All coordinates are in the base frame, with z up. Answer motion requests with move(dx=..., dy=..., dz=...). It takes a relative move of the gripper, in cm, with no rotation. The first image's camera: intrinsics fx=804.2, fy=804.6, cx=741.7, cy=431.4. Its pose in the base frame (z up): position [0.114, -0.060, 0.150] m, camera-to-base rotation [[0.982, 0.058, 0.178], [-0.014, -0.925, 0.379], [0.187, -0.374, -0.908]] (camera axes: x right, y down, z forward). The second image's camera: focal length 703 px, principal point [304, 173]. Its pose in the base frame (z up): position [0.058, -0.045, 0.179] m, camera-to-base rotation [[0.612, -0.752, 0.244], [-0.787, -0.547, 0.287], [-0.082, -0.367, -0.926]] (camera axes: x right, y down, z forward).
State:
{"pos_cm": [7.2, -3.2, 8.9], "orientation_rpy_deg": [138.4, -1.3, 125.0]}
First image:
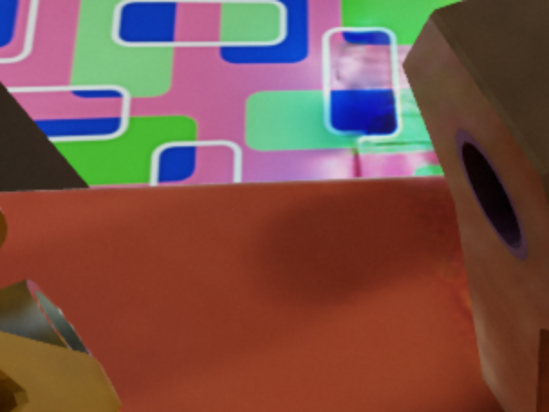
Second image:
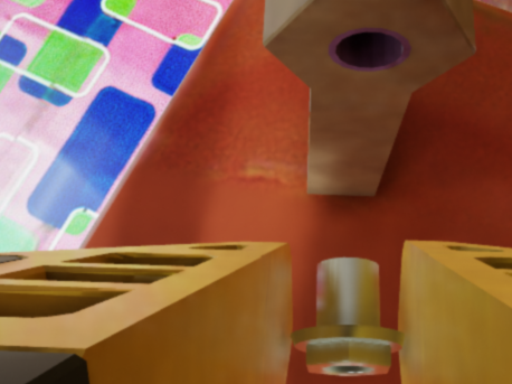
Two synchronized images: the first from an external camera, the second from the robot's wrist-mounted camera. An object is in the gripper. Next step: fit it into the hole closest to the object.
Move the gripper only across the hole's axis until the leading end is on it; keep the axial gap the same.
move(dx=0.2, dy=-0.2, dz=-0.2)
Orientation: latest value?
[138.4, -1.3, 125.0]
